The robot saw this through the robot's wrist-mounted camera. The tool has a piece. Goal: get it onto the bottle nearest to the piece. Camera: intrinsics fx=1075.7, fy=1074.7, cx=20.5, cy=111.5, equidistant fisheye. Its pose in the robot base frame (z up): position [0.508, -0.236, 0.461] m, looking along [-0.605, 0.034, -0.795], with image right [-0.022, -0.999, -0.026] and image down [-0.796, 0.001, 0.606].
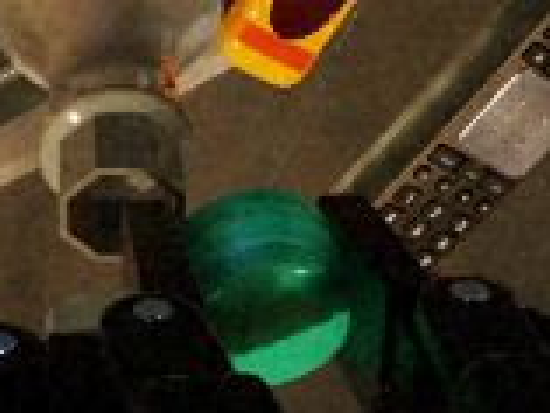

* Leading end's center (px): (248, 251)
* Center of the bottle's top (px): (121, 216)
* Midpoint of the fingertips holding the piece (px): (241, 251)
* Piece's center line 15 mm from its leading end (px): (264, 324)
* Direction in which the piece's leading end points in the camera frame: [0.01, -0.59, 0.81]
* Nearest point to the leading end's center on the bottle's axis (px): (123, 247)
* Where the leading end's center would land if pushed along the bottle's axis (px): (243, 221)
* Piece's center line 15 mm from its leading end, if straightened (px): (262, 326)

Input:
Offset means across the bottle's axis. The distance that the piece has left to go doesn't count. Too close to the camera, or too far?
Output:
Too far.

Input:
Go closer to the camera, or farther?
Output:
Closer.

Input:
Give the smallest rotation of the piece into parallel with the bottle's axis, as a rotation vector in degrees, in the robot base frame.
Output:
[-1, -1, 0]

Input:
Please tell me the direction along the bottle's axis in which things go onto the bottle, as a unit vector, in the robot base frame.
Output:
[0.00, 0.00, -1.00]

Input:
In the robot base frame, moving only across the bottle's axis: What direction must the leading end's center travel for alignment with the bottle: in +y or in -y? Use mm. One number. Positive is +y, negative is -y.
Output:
19

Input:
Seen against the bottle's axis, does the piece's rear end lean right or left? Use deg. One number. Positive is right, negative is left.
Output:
1

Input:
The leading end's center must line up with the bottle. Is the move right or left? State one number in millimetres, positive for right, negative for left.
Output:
-19

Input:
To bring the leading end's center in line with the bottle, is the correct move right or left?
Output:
Left
